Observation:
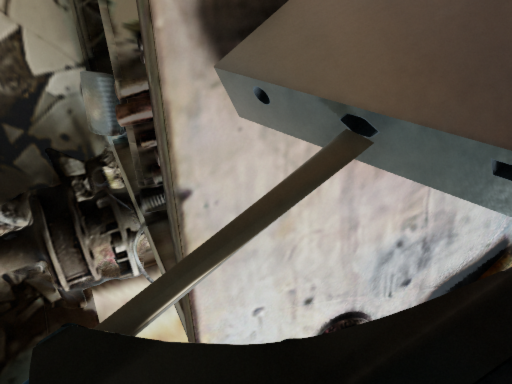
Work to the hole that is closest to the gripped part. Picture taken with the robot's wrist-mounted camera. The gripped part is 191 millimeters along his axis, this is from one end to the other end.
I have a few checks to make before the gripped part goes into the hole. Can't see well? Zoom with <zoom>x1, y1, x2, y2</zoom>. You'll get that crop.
<zoom>250, 60, 420, 230</zoom>
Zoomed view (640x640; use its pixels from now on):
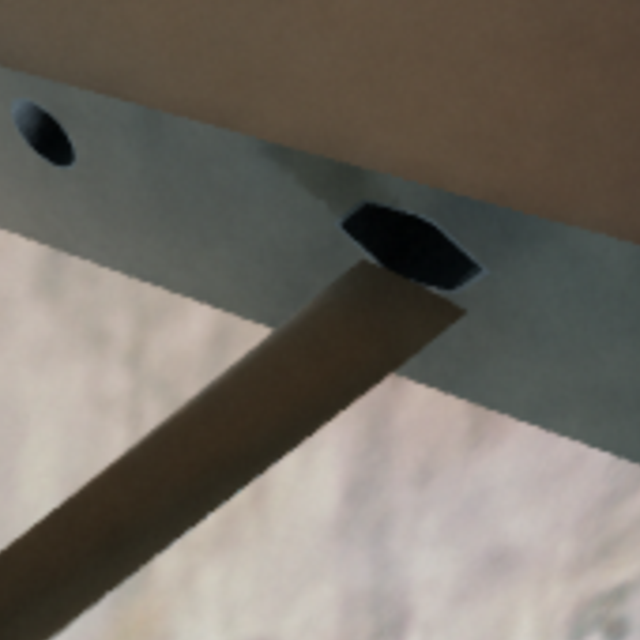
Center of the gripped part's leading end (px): (413,284)
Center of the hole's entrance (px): (409,247)
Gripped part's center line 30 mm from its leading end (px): (150,495)
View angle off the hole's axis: 59°
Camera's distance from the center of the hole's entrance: 17.2 cm
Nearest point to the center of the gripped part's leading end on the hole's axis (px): (392,264)
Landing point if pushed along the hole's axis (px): (430,267)

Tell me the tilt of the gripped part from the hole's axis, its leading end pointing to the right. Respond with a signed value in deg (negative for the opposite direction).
7

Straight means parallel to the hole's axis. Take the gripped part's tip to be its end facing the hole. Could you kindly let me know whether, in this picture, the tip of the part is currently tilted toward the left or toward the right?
The tip is tilted toward the right.

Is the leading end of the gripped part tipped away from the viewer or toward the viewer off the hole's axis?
Toward
